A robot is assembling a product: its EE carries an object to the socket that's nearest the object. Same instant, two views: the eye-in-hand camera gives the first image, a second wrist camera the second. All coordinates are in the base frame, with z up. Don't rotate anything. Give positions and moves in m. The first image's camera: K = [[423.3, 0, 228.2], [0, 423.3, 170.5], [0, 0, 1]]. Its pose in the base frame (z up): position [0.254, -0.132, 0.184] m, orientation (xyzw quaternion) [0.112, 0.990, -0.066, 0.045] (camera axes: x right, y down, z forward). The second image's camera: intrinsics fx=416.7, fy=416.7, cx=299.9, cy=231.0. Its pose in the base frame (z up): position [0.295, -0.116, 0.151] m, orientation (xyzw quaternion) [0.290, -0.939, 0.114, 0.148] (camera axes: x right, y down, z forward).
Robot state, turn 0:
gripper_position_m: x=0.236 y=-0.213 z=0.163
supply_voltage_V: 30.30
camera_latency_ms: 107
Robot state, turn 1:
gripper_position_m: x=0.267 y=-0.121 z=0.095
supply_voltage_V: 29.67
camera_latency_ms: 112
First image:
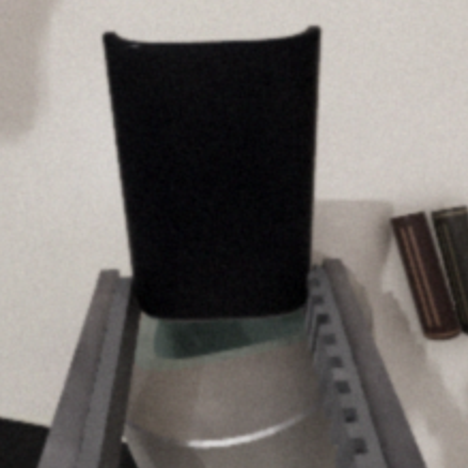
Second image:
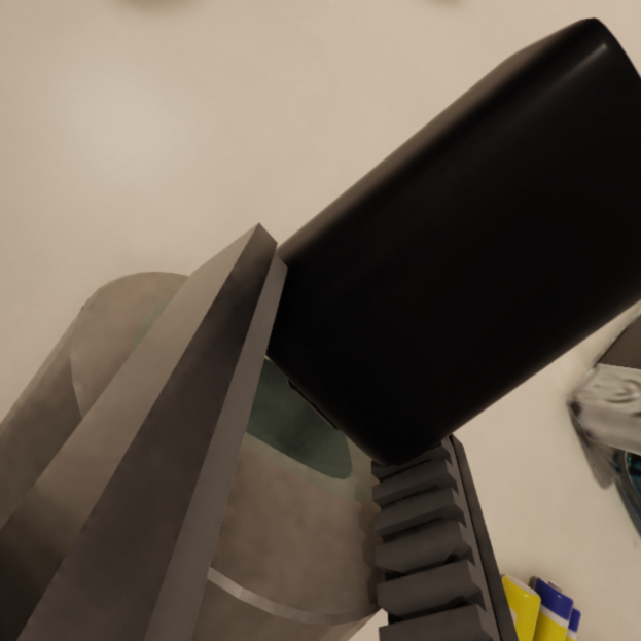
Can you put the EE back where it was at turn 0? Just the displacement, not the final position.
x=-0.031 y=-0.092 z=0.068

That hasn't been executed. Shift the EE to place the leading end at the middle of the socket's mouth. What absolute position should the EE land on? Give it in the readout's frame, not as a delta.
x=0.268 y=-0.115 z=0.082
